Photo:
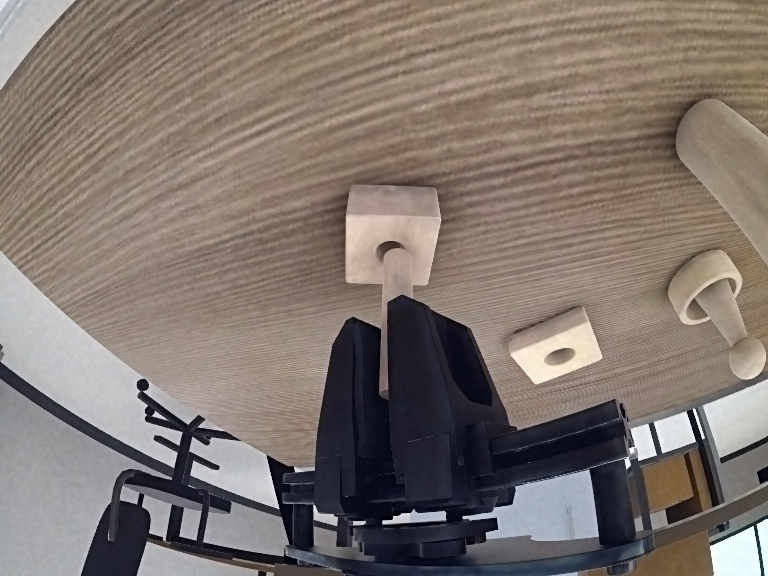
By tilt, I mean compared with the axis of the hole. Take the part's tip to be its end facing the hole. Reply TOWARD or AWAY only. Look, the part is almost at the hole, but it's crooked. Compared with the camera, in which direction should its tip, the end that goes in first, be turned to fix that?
AWAY

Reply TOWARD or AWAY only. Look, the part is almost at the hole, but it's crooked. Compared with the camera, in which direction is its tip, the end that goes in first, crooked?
TOWARD

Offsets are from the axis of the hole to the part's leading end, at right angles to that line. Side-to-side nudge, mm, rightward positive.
-2 mm

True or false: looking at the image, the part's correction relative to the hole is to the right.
False
